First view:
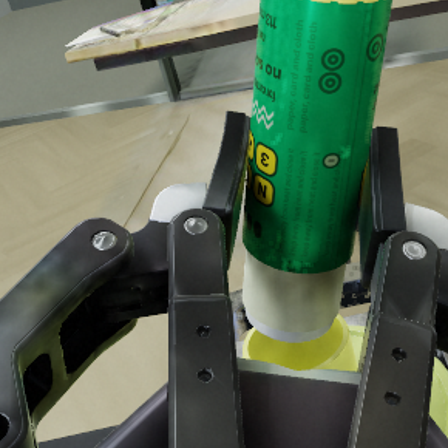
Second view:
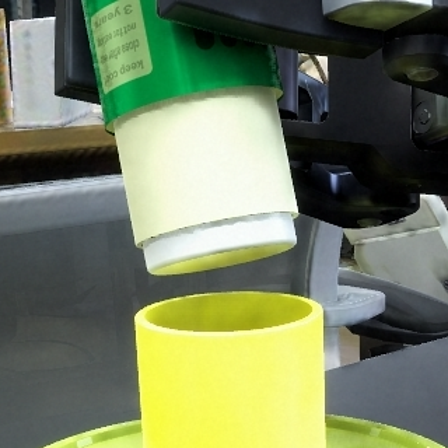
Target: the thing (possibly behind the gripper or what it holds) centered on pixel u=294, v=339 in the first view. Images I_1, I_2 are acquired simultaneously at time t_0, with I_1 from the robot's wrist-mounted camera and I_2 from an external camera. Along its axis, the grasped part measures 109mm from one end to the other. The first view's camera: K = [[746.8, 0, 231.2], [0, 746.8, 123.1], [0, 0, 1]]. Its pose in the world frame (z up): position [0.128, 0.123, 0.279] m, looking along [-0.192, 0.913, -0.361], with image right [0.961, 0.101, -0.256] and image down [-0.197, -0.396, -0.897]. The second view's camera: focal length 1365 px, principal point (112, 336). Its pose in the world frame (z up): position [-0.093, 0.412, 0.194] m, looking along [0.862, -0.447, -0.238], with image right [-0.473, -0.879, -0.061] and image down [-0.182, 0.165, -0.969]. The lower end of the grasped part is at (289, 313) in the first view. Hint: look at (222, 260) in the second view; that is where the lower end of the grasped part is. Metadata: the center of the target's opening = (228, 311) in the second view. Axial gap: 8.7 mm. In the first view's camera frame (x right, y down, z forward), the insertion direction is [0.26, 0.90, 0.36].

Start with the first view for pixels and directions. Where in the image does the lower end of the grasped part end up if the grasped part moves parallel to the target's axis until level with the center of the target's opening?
(296, 338)
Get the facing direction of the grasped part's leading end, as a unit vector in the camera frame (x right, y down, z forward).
[-0.06, 0.90, 0.43]
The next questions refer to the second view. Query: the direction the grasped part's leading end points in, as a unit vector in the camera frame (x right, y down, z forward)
[0.18, 0.98, -0.06]
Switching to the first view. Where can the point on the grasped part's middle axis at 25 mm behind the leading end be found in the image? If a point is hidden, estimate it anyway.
(297, 238)
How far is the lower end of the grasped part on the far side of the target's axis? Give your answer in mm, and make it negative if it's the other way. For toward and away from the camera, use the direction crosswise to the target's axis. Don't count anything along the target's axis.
0.4
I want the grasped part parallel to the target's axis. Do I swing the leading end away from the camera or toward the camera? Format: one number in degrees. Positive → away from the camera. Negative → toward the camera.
-5.6
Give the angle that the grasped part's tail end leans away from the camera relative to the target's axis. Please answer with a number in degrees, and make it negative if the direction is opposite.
-5.6
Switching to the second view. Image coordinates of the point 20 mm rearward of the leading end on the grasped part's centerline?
(199, 141)
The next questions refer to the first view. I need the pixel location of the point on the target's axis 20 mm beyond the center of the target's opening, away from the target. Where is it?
(278, 281)
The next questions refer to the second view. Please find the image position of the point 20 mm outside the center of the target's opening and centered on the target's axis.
(223, 191)
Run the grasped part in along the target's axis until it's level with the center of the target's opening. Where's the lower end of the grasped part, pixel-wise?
(224, 312)
